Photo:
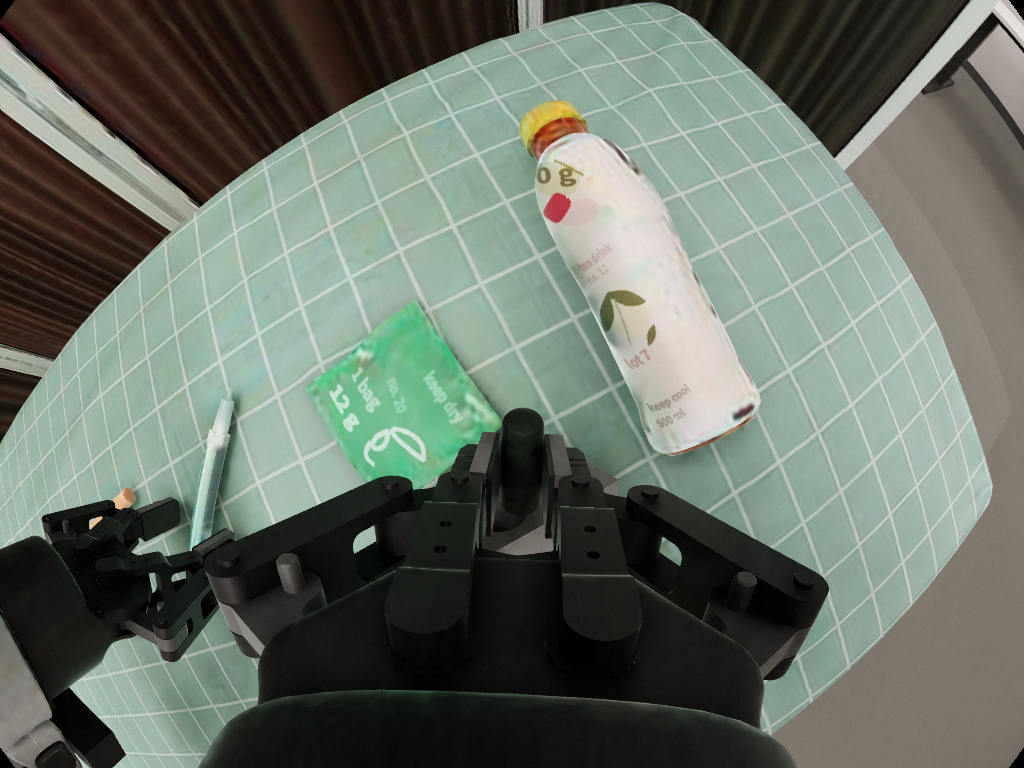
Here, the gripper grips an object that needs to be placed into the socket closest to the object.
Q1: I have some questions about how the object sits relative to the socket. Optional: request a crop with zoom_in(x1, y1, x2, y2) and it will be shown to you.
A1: zoom_in(370, 340, 600, 570)
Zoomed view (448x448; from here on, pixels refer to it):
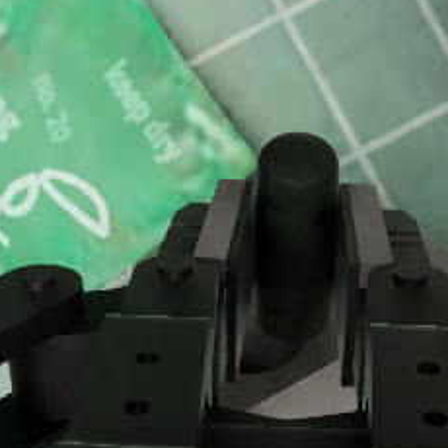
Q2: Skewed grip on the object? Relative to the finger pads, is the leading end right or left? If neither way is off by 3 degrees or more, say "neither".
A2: neither
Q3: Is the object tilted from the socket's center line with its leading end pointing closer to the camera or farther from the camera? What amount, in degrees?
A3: farther, 13.5 degrees
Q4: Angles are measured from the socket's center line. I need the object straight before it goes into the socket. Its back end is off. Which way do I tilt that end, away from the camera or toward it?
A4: Away from the camera.
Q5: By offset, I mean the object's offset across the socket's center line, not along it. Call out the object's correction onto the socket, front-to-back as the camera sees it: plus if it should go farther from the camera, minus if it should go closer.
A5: -1.6 mm
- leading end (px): (293, 309)
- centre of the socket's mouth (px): (250, 338)
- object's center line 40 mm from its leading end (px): (297, 164)
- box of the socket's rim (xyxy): [197, 305, 304, 373]
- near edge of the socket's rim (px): (250, 374)
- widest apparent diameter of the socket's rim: 107 px
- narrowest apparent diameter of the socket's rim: 68 px
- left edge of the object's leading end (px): (253, 310)
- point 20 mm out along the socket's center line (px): (247, 259)
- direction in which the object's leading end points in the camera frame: [0.00, 0.80, 0.60]
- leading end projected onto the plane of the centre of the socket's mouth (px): (293, 332)
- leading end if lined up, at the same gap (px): (249, 315)
